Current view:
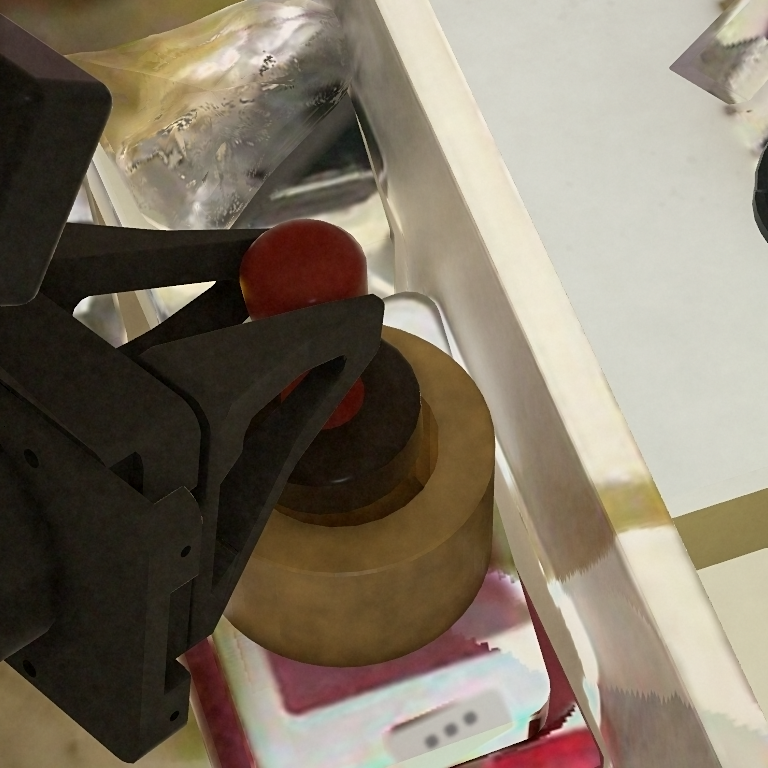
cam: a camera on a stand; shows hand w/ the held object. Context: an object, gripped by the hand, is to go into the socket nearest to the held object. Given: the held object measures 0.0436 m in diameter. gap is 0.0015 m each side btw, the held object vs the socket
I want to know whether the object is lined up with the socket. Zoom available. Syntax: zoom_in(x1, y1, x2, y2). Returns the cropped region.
zoom_in(130, 150, 580, 600)
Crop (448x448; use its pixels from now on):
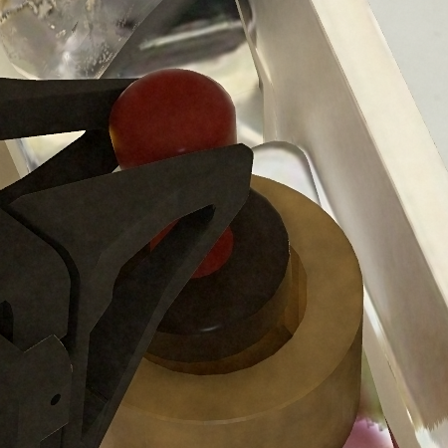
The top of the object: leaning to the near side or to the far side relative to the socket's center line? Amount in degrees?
near side, 2°
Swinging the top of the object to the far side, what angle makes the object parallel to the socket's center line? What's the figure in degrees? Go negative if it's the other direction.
2
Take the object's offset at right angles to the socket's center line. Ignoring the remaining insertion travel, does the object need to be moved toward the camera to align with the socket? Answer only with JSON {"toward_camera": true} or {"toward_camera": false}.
{"toward_camera": false}
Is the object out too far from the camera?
No
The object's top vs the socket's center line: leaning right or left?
left
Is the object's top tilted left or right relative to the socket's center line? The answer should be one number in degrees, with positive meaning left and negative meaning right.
3
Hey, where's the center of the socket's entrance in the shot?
(208, 291)
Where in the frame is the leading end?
(197, 283)
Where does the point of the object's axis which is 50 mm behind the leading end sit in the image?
(178, 158)
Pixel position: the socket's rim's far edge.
(203, 210)
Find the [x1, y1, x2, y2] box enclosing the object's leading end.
[103, 204, 292, 365]
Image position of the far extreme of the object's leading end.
(193, 205)
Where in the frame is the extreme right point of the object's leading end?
(292, 275)
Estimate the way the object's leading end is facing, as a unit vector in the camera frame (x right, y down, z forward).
[0.07, 0.55, 0.83]
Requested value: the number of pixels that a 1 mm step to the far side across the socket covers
3.5
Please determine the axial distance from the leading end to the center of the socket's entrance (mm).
5.2 mm
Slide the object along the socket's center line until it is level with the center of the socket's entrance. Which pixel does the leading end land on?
(198, 296)
